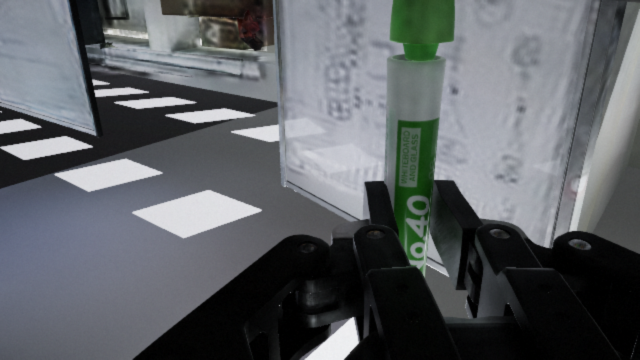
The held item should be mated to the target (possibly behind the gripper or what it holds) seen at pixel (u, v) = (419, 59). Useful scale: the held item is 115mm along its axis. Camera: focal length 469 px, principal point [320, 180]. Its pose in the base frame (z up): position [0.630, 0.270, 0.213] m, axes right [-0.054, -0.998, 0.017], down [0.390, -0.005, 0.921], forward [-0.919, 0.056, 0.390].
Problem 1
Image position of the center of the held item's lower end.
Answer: [416, 57]
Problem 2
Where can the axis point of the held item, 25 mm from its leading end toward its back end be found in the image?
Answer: [411, 133]
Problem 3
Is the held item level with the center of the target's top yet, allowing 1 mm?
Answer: Yes
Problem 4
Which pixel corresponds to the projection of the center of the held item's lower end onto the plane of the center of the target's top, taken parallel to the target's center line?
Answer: [416, 55]
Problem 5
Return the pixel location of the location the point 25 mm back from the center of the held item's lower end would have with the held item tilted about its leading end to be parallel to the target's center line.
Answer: [411, 133]
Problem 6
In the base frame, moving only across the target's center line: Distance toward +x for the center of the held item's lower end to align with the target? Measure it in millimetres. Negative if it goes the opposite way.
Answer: +6.8
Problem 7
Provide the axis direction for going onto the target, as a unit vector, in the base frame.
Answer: [0.00, 0.00, -1.00]
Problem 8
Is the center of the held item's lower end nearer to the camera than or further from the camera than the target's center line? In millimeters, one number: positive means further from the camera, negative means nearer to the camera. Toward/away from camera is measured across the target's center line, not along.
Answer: +6.7
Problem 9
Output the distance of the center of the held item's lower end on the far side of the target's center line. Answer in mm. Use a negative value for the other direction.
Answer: +6.7
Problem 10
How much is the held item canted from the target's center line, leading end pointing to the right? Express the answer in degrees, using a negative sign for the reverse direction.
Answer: 0
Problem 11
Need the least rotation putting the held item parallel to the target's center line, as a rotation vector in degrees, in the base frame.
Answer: [0, 0, 0]
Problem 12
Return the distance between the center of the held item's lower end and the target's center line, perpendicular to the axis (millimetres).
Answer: 6.8 mm
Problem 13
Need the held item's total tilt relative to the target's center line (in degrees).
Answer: 0°
